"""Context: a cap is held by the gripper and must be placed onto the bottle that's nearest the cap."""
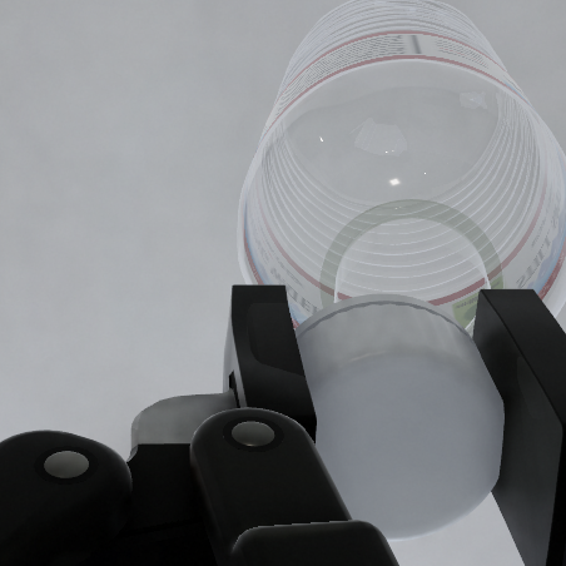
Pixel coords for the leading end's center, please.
[375, 391]

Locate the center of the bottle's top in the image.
[410, 288]

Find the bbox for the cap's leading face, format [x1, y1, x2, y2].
[267, 294, 484, 482]

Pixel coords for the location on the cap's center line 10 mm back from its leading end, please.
[388, 429]

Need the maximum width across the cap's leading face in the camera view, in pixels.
219 px

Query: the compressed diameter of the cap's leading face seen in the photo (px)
187 px

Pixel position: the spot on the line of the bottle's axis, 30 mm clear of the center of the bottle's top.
[418, 354]

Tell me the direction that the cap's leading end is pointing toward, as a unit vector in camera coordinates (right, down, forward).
[0.03, -0.37, 0.93]

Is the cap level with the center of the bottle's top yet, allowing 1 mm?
no

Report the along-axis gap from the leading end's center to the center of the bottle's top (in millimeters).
46.2 mm

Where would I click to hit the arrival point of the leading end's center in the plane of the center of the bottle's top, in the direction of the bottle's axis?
[371, 282]

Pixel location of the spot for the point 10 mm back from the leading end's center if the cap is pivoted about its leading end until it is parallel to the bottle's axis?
[376, 423]

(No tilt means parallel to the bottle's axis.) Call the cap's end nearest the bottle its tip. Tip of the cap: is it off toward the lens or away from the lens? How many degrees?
Toward the lens, 5.8°

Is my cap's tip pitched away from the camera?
No.

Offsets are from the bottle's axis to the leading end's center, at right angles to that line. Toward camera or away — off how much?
1.6 mm toward the camera.

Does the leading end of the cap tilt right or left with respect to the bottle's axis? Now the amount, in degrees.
left, 8.3 deg

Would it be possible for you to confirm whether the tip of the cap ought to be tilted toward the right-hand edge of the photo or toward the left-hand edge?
It ought to be tilted toward the right-hand edge.

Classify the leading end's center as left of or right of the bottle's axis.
left
